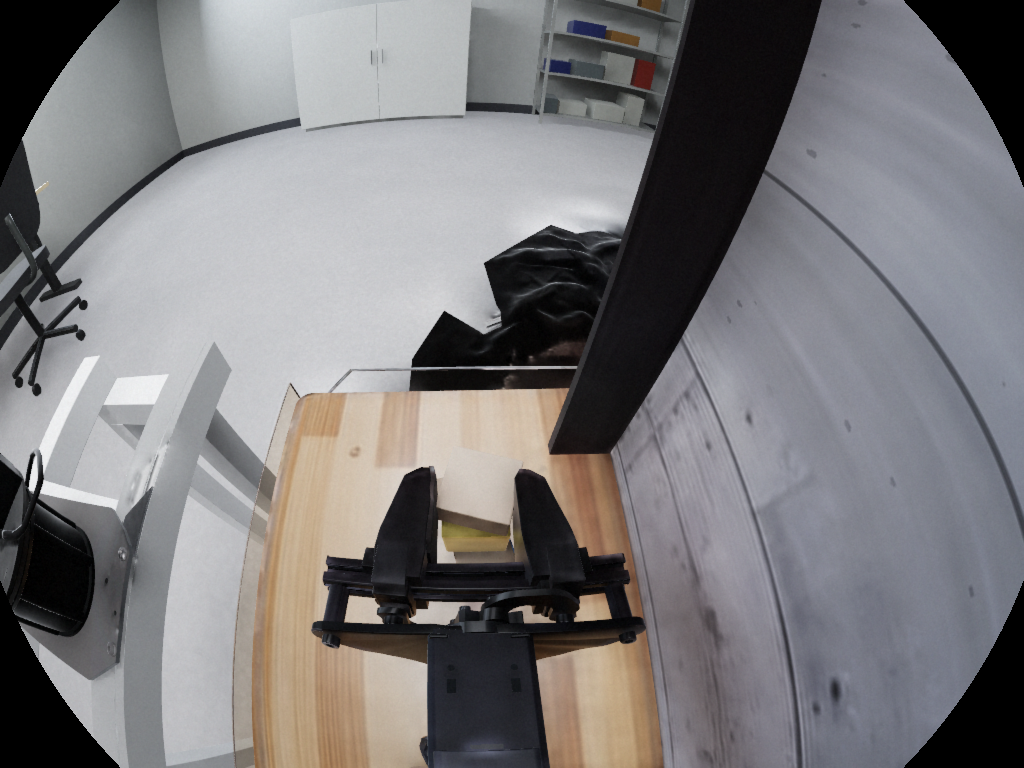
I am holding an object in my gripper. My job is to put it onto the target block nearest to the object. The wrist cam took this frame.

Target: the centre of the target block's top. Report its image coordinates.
(475, 506)
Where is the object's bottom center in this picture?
(479, 497)
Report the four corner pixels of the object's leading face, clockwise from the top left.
(454, 461), (519, 476), (506, 537), (435, 519)
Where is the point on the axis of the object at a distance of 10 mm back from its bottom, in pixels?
(480, 487)
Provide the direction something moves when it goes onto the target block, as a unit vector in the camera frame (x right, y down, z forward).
[-0.08, 0.62, 0.78]
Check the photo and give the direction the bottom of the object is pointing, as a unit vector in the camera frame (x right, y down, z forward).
[-0.10, 0.66, 0.74]
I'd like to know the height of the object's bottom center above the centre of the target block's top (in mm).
5.5 mm
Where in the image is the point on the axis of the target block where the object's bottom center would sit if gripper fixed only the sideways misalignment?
(475, 502)
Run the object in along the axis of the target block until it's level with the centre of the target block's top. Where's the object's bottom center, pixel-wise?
(479, 502)
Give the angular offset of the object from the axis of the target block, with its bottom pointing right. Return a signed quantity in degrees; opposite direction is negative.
-1.1
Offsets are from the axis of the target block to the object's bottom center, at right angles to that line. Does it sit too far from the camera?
Yes.
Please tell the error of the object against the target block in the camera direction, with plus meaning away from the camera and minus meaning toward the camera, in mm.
+2.2 mm
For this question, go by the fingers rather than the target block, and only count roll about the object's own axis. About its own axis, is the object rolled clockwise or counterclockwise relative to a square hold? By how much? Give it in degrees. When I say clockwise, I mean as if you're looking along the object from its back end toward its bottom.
Clockwise, 14.4 degrees
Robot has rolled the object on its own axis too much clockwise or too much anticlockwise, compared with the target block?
clockwise
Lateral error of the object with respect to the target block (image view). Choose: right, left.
Right
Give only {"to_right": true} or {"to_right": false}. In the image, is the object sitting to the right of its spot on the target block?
{"to_right": true}
